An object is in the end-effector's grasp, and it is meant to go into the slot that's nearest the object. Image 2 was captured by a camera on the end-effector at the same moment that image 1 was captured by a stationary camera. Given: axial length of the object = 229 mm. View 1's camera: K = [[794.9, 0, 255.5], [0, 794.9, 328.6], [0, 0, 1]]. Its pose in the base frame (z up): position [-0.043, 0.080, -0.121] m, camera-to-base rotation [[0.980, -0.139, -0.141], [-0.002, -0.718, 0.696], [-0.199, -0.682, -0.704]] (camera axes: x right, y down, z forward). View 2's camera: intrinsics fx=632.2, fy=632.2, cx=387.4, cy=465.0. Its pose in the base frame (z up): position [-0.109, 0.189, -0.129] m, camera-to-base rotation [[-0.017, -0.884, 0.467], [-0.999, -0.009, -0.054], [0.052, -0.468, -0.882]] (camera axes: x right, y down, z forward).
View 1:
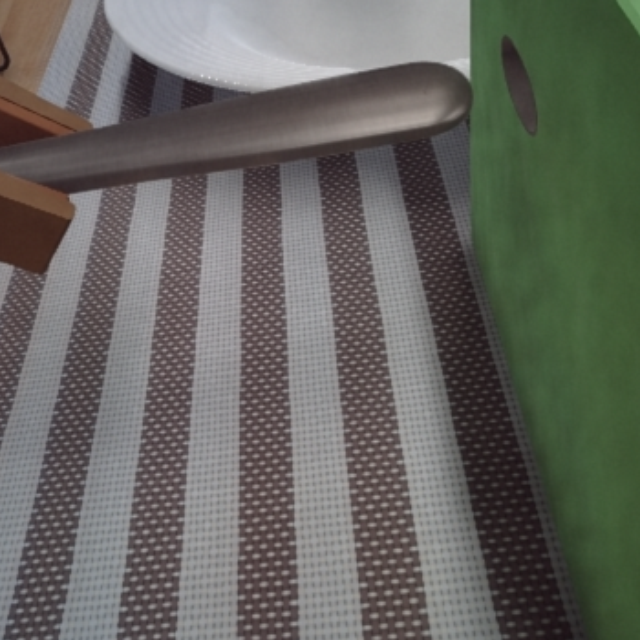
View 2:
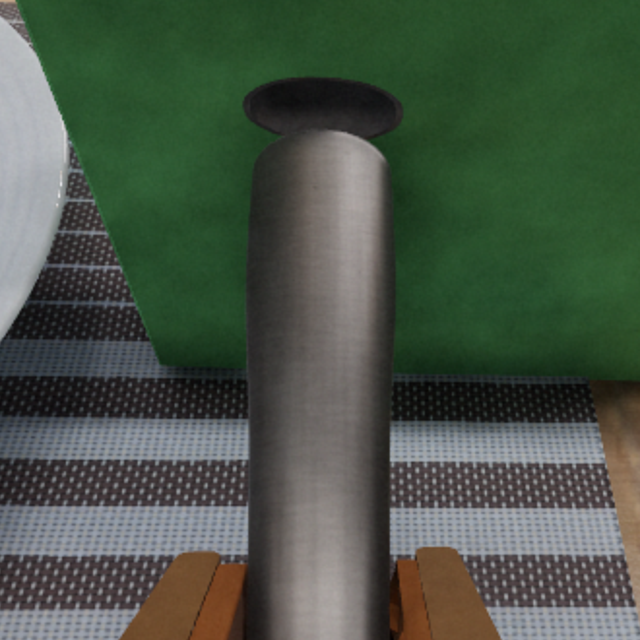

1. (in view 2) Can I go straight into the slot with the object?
Yes. It's lined up and straight, so guide it straight in.
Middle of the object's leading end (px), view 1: [471, 89]
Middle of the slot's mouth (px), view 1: [517, 83]
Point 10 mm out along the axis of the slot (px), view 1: [453, 95]
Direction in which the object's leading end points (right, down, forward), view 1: [0.98, -0.15, -0.12]
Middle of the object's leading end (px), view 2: [323, 136]
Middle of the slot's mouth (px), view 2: [323, 111]
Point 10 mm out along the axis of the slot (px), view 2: [321, 153]
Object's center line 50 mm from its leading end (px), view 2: [317, 423]
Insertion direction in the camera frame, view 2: [-0.02, -0.88, 0.47]
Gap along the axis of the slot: 7 mm
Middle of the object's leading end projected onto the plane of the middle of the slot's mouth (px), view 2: [325, 106]
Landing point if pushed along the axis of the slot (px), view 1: [518, 80]
